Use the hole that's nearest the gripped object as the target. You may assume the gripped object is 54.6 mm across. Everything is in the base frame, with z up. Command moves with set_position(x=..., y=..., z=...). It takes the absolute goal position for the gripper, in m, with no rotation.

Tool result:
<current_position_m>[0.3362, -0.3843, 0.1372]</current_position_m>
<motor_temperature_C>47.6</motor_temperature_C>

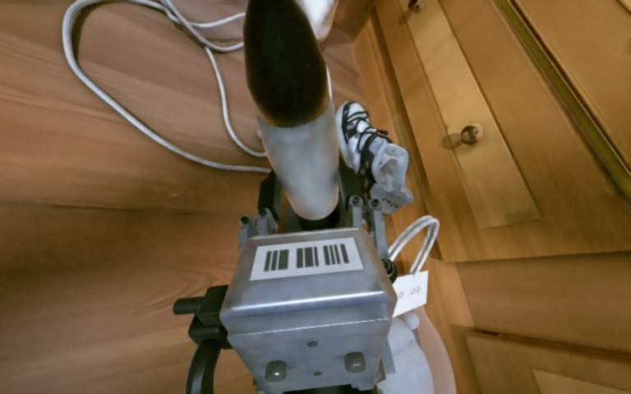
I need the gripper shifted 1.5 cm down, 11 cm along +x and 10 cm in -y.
set_position(x=0.4462, y=-0.4843, z=0.1222)
